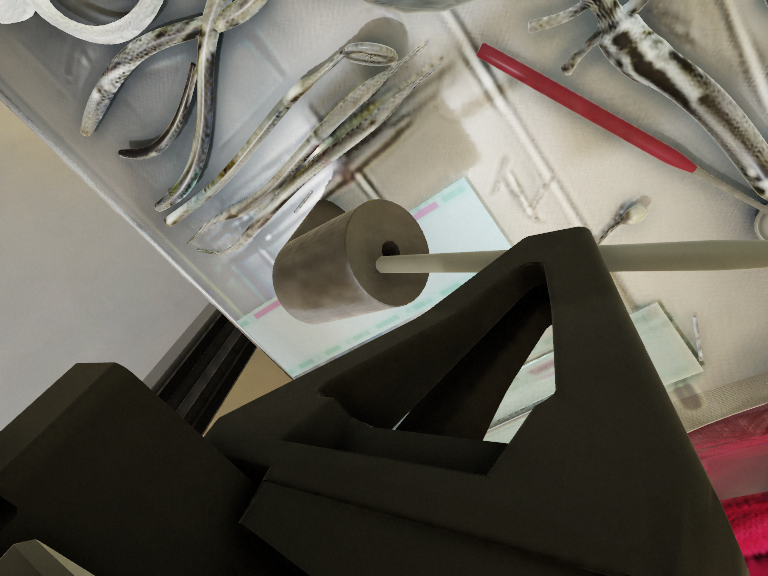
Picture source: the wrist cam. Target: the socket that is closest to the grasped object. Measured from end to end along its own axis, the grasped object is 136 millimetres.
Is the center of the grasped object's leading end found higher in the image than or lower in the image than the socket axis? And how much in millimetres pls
2.8 mm lower

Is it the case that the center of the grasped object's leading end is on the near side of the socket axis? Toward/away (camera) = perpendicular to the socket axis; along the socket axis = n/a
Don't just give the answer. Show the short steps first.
Leading end at (381, 264), socket at (391, 251)
Gap along the axis ≈ 2.1 mm
Pushed straight in, it lands at (377, 266)
Its miss has a component of 17.8 px to the near side
Scale that way ≈ 2.32 px/mm
Offset = 17.8 / 2.32 = 7.7 mm
=> Yes

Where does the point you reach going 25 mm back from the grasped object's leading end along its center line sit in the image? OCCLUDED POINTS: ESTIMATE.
(439, 263)

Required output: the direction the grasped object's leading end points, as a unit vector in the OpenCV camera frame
[-0.64, -0.02, 0.77]

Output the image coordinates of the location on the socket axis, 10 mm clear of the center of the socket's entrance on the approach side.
(411, 244)

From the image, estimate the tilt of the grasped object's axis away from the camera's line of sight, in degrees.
39
